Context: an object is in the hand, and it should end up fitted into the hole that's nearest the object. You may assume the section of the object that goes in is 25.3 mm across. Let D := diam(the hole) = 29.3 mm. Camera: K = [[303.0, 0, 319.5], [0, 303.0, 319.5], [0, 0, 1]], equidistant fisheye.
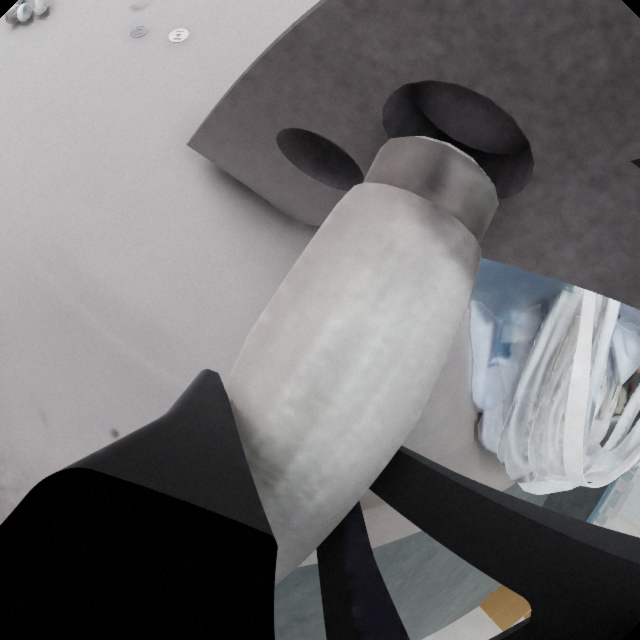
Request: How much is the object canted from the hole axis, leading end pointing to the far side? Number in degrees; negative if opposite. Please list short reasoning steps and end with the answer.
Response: Leading end at [441, 171]
50 mm back along its center line: [307, 421]
If it were straight, that would be at [297, 425]
The difference has a component of 7.2 px to the far side
At about 1.99 px/mm, that's 7.2 / 1.99 = 3.6 mm
Its back end leans asin(3.6 / 50) = 4° that way, so its leading end points to the near side
Answer: -4
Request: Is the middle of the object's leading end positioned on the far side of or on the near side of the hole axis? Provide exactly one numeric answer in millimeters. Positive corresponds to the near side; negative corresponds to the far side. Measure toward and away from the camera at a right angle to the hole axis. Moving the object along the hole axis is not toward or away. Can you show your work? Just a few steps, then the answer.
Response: Leading end at [441, 171], hole at [454, 146]
Gap along the axis ≈ 5.3 mm
Pushed straight in, it lands at [451, 152]
Its miss has a component of 5.8 px to the far side
Scale that way ≈ 3.23 px/mm
Offset = 5.8 / 3.23 = 1.8 mm
Answer: -1.8
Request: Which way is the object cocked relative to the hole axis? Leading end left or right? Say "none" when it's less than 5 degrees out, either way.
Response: none
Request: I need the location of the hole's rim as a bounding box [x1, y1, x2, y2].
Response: [382, 80, 533, 199]
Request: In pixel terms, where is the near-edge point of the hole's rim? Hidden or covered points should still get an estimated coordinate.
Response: [481, 93]
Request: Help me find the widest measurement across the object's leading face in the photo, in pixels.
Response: 120
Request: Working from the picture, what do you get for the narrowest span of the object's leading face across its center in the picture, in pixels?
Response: 58
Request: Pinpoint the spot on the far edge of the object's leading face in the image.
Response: [430, 193]
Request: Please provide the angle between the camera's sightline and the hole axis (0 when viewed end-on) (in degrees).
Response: 50
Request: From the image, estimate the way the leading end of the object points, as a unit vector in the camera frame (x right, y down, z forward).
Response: [0.47, -0.88, -0.09]
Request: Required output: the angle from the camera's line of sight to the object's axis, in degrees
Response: 60
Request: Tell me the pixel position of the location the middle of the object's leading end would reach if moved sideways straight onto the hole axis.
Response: [444, 166]
